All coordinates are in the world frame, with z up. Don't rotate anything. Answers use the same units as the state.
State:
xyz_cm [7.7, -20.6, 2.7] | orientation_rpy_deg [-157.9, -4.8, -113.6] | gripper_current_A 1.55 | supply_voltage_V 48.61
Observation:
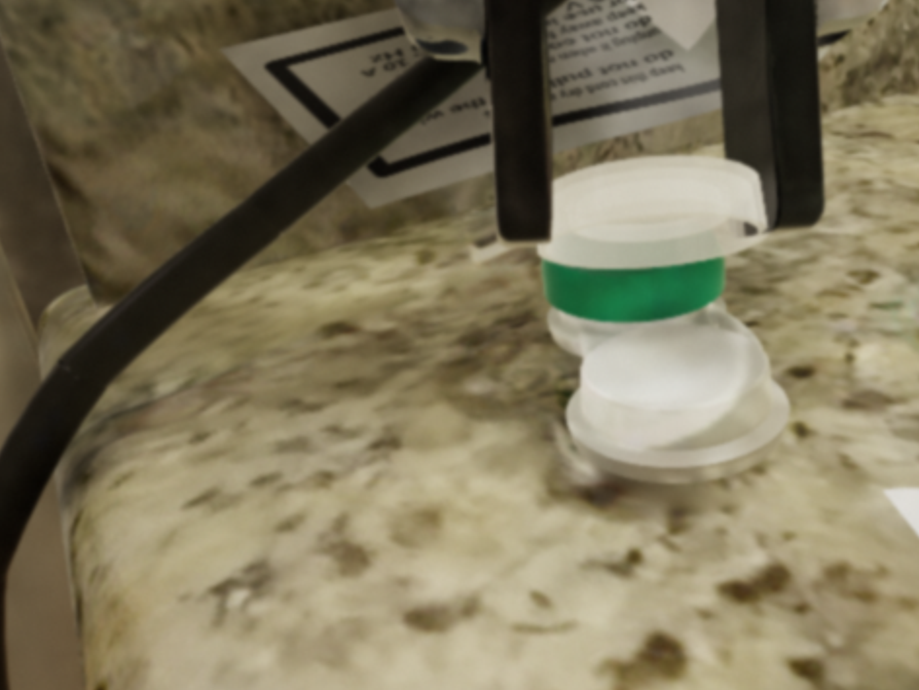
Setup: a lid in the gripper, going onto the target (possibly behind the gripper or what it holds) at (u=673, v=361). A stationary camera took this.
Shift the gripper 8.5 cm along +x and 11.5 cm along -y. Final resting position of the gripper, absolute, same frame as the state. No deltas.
[16.2, -32.1, 2.7]
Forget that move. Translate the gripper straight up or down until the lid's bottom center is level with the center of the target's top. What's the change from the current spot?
[0.0, 0.0, -1.7]
